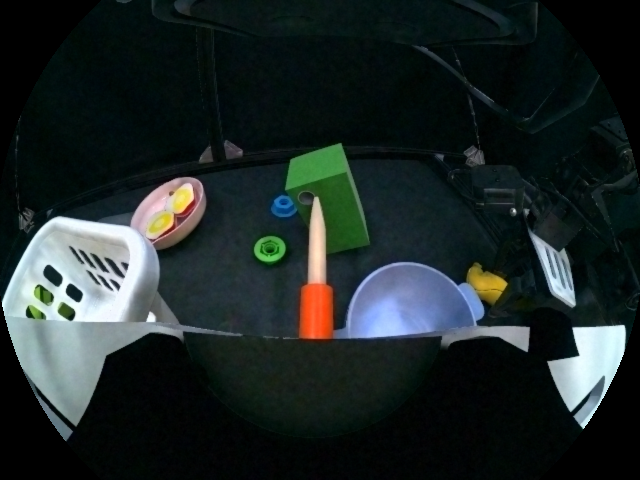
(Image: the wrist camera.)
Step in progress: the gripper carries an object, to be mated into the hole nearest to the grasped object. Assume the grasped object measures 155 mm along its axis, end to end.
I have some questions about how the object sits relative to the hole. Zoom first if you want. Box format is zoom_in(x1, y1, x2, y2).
zoom_in(270, 140, 370, 240)
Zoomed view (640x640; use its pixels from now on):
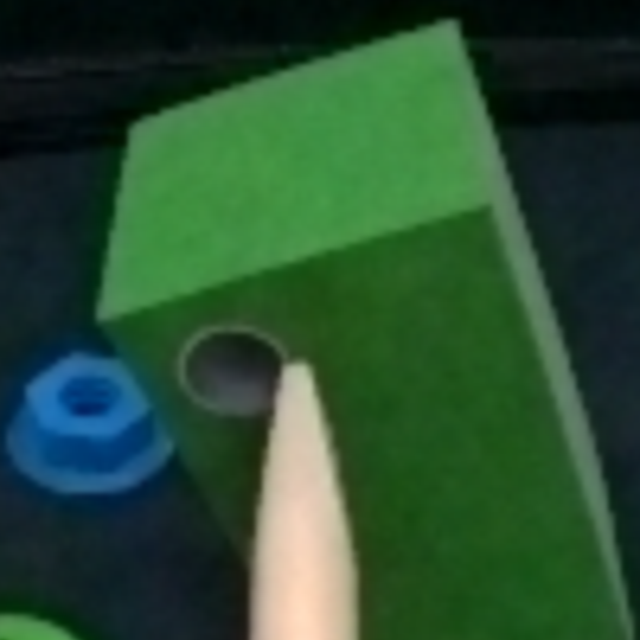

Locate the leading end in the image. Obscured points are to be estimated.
(307, 395)

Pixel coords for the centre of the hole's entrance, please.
(235, 371)

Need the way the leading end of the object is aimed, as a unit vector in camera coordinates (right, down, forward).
[0.01, -0.83, 0.55]

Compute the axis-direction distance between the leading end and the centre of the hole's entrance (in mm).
7 mm

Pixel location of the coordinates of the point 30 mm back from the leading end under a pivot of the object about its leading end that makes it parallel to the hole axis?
(308, 567)

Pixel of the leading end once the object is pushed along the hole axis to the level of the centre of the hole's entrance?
(307, 362)

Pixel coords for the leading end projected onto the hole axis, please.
(233, 404)

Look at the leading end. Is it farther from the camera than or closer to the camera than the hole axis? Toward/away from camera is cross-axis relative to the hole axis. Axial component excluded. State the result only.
closer

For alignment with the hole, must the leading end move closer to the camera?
no

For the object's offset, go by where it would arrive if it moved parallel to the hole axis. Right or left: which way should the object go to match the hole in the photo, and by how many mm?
Left, 10 mm

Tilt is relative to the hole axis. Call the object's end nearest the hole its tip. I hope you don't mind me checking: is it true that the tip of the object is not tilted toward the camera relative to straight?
No

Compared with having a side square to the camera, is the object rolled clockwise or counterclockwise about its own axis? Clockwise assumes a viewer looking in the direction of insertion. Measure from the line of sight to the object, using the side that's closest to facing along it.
counterclockwise
